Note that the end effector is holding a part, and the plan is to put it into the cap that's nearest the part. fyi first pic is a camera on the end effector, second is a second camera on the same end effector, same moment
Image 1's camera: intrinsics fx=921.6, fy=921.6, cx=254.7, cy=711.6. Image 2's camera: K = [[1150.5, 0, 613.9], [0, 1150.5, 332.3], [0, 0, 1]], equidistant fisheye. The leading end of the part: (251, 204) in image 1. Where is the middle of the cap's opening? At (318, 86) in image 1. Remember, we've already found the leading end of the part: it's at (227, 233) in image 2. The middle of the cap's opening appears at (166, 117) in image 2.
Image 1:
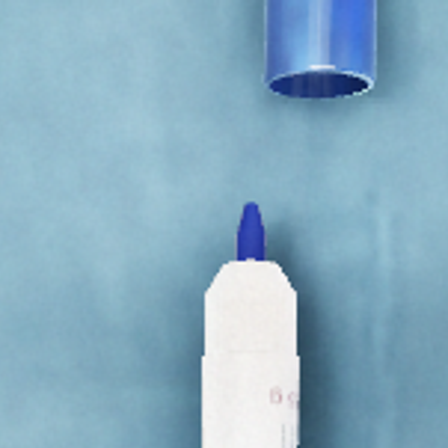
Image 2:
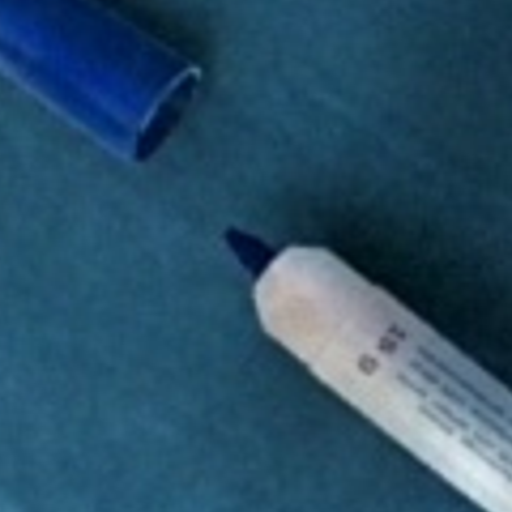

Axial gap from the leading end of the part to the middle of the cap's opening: 15 mm
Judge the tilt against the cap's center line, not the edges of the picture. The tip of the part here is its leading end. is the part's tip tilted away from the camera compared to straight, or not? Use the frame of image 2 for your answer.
yes
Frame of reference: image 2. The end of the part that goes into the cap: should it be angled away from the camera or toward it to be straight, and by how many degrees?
Toward the camera, 5°
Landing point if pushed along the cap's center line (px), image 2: (139, 173)
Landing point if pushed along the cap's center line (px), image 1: (251, 82)
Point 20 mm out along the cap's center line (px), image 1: (315, 249)
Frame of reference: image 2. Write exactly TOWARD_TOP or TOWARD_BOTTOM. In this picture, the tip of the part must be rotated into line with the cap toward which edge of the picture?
TOWARD_BOTTOM
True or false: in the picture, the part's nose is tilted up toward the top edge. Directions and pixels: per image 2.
True
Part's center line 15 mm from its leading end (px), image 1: (250, 319)
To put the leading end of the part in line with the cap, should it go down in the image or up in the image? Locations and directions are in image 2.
Up
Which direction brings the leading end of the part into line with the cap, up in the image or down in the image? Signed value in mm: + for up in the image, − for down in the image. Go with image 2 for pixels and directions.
8
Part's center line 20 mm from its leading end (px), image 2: (343, 327)
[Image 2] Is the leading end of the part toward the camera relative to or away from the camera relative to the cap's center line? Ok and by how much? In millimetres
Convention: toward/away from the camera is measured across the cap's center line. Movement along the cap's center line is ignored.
Away, 5 mm
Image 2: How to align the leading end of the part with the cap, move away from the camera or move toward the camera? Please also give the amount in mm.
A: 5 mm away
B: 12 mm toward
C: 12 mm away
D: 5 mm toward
D
